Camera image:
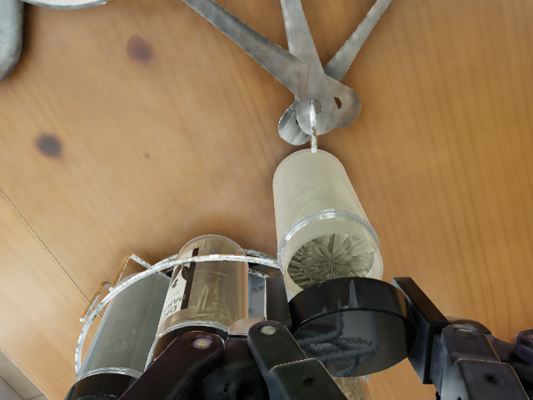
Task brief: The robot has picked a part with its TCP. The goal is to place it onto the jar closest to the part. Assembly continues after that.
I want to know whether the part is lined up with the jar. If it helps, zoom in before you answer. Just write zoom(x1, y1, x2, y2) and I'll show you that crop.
zoom(250, 170, 480, 400)
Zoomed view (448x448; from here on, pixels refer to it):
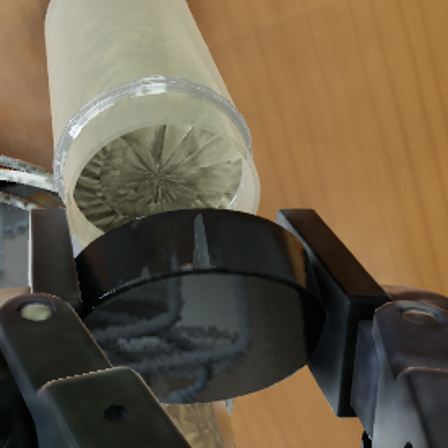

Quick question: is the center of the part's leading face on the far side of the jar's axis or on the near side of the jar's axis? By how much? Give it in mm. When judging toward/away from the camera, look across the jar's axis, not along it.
2.2 mm to the far side

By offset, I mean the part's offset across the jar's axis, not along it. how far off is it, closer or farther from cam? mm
farther, 2.2 mm

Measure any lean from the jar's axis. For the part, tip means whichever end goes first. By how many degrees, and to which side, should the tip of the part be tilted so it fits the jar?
4° to the left

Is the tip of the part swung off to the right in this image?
Yes.

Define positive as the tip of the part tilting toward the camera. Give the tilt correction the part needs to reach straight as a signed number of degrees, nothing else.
-14

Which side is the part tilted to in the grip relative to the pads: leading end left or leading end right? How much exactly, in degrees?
0 degrees

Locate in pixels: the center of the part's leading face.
[185, 283]

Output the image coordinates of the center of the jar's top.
[163, 202]

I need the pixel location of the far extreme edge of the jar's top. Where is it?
[182, 274]

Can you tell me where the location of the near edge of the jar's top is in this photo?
[141, 121]

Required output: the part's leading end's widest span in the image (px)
248

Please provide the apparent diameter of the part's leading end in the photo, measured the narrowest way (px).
138

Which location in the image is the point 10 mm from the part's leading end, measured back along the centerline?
[194, 333]

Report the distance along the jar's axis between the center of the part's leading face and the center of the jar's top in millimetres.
21.9 mm

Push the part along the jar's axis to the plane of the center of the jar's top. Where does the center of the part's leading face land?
[166, 210]

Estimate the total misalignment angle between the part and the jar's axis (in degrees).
15
